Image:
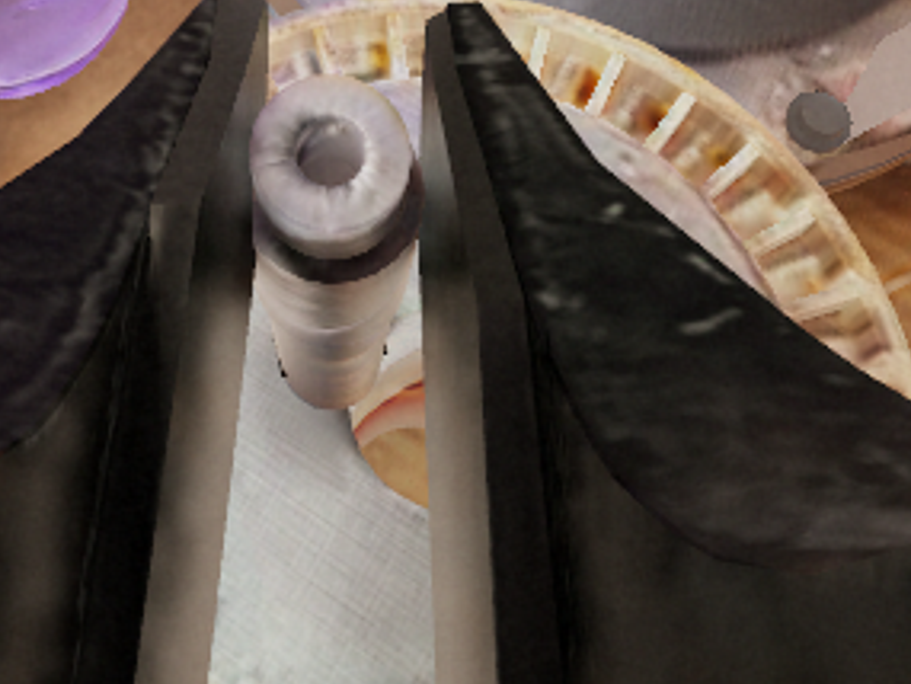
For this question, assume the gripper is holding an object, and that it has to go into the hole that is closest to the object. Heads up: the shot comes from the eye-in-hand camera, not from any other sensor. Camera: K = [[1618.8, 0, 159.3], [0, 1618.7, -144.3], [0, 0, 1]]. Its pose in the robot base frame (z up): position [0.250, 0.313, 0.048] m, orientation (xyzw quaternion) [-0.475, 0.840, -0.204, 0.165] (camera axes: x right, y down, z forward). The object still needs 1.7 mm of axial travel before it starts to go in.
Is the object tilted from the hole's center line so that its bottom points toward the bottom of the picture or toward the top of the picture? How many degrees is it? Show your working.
Bottom at [329, 358]
50 mm back along its center line: [329, 299]
If it were straight, that would be at [332, 255]
The difference has a component of 43.3 px toward the bottom of the picture
At about 8.9 px/mm, that's 43.3 / 8.9 = 4.9 mm
Its rear end leans asin(4.9 / 50) = 6° that way, so its bottom points toward the top of the picture
=> 6° up
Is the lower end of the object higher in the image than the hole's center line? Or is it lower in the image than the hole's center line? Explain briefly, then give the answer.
Bottom at [329, 358], hole at [449, 407]
Gap along the axis ≈ 1.7 mm
Pushed straight in, it lands at [329, 361]
Its miss has a component of 48.3 px toward the top of the picture
Scale that way ≈ 7.42 px/mm
Offset = 48.3 / 7.42 = 6.5 mm
=> higher
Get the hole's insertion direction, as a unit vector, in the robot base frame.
[0.00, 0.00, -1.00]
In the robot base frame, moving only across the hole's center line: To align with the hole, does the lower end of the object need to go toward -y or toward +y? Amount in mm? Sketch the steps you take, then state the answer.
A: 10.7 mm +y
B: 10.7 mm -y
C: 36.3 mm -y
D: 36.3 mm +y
Move to the right ≈ 16.0 mm, along [-0.50, -0.87, 0.00]
Move toward the bottom of the picture ≈ 6.5 mm, along [-0.87, 0.50, 0.00]
y: 16.0 × -0.87 + 6.5 × 0.5 = -10.7 mm
=> B
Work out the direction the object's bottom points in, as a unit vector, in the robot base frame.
[0.08, -0.06, -1.00]
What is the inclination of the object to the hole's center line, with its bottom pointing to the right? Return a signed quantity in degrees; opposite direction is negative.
1
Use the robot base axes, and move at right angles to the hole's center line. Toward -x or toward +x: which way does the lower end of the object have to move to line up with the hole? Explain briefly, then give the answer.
Move to the right ≈ 16.0 mm, along [-0.50, -0.87, 0.00]
Move toward the bottom of the picture ≈ 6.5 mm, along [-0.87, 0.50, 0.00]
x: 16.0 × -0.5 + 6.5 × -0.87 = -13.7 mm
=> -x
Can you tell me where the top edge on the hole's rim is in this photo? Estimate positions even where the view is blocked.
[440, 306]
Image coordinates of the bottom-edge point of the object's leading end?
[332, 411]
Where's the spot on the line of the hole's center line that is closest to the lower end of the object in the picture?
[450, 404]
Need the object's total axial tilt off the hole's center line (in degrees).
6
